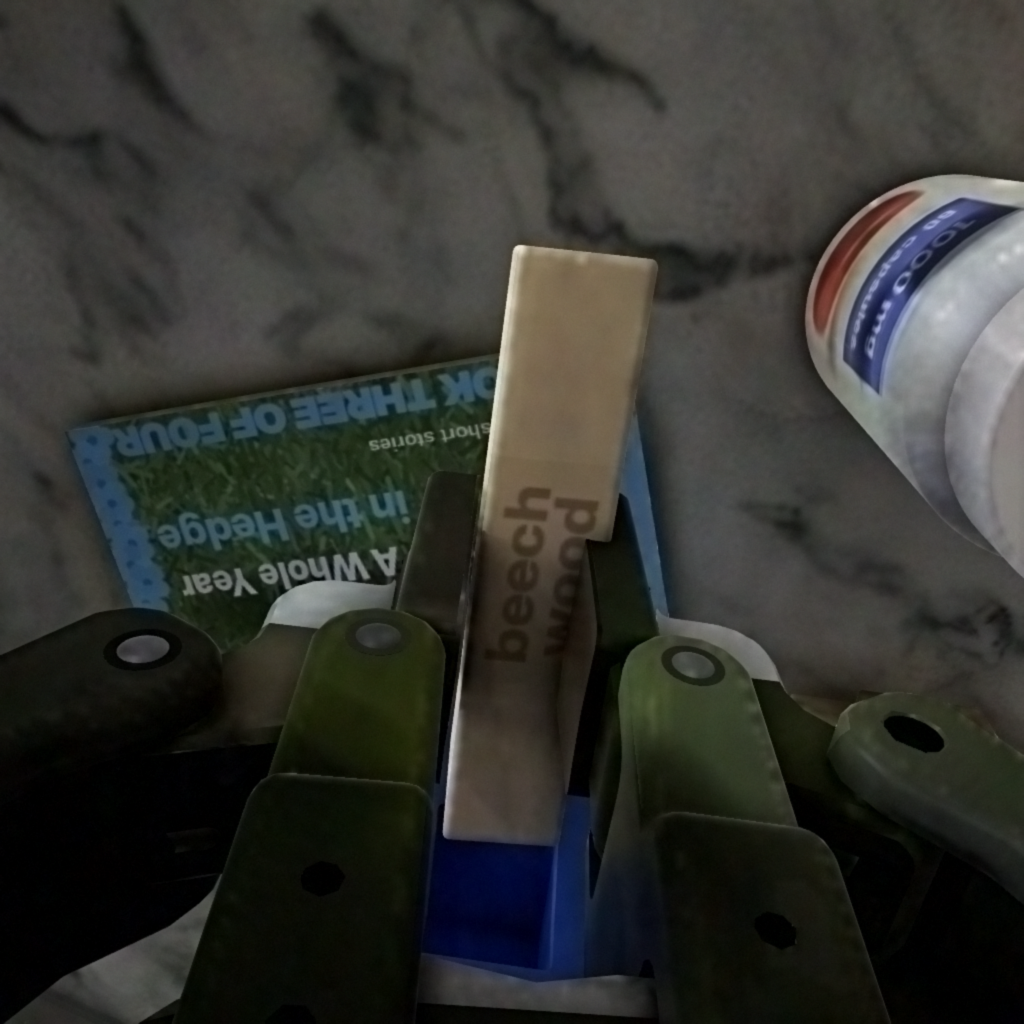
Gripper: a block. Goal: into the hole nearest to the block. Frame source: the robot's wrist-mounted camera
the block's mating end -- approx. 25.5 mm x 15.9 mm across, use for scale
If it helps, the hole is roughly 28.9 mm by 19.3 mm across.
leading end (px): (500, 791)
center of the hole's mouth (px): (489, 878)
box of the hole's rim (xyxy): [405, 802, 559, 972]
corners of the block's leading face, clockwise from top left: (450, 741), (548, 748), (559, 850), (441, 841)
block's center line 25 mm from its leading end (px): (518, 628)
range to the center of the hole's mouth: 14.5 cm
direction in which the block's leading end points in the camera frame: [-0.10, 0.96, 0.27]
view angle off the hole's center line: 46°
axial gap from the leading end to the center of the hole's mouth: 13.4 mm
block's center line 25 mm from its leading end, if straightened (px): (521, 638)
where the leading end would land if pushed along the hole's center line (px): (490, 863)
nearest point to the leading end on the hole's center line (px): (500, 805)

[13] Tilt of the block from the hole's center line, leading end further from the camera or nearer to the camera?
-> nearer

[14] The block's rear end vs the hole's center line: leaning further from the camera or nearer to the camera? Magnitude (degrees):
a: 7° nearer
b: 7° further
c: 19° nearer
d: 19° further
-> b

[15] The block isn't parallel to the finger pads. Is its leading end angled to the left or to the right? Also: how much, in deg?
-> 2° right

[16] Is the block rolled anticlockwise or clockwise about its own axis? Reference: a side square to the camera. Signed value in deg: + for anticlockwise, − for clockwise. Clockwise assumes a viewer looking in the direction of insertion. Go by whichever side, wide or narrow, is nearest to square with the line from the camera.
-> 4

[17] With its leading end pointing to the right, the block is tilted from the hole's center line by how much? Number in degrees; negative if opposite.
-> 1

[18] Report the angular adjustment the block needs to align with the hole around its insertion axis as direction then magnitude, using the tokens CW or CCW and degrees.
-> CW 5

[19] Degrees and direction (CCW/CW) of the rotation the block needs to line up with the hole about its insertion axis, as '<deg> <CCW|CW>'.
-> 5 CW

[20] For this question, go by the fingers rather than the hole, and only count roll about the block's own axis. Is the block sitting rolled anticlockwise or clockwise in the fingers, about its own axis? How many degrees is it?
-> 1° anticlockwise

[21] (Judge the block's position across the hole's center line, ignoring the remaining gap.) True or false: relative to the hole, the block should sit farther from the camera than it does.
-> False

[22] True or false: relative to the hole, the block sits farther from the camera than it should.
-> True
